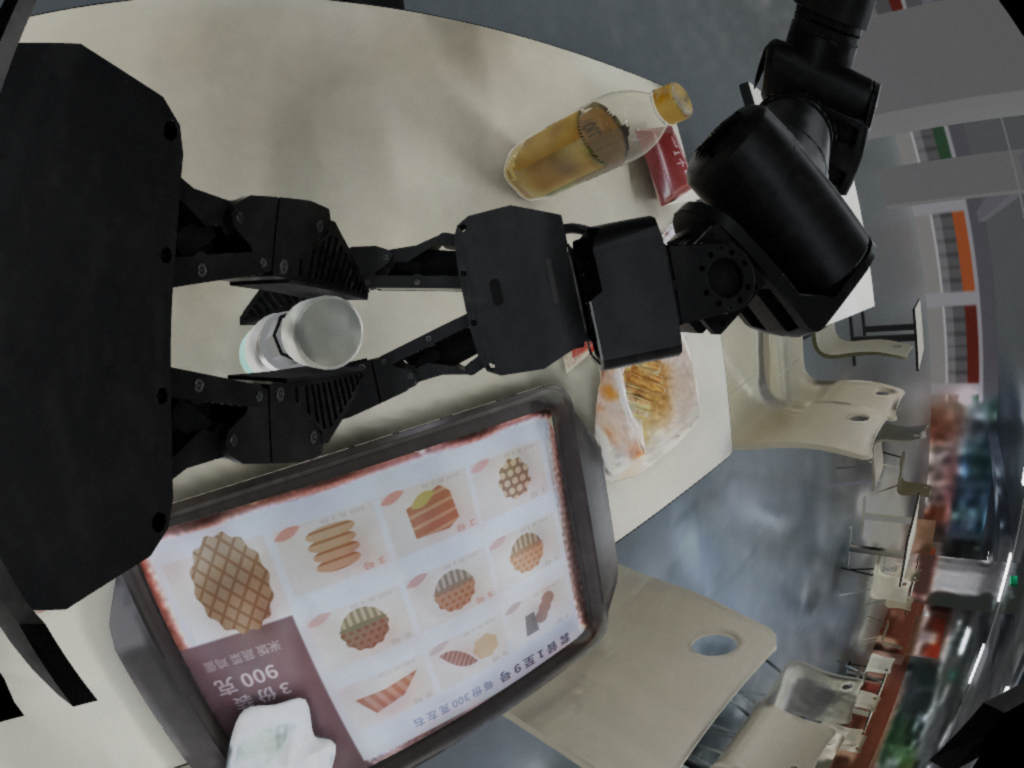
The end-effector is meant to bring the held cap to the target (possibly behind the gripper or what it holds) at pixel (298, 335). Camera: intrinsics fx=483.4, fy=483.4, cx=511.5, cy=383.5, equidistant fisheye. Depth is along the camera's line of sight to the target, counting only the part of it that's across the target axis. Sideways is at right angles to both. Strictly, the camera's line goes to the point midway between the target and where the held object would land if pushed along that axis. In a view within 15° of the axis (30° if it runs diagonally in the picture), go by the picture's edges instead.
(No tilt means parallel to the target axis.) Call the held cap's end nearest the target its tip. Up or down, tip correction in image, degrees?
Down 7°
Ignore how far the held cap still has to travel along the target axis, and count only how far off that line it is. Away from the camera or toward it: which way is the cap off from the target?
away
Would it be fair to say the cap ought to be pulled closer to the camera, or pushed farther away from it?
pulled
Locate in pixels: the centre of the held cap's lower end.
x=313, y=332
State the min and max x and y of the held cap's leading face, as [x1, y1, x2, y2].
[280, 299, 344, 366]
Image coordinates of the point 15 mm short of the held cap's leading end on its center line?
x=322, y=332
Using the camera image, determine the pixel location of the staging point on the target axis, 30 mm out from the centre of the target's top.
x=315, y=326
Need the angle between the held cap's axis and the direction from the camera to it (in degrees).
16
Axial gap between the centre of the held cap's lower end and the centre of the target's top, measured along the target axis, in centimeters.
Unclear from nearly end-on: about 0.10 to 2.50 cm. A look from the side would help.
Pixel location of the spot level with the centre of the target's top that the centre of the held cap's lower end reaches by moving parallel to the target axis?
x=309, y=334
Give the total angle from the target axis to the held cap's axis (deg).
7
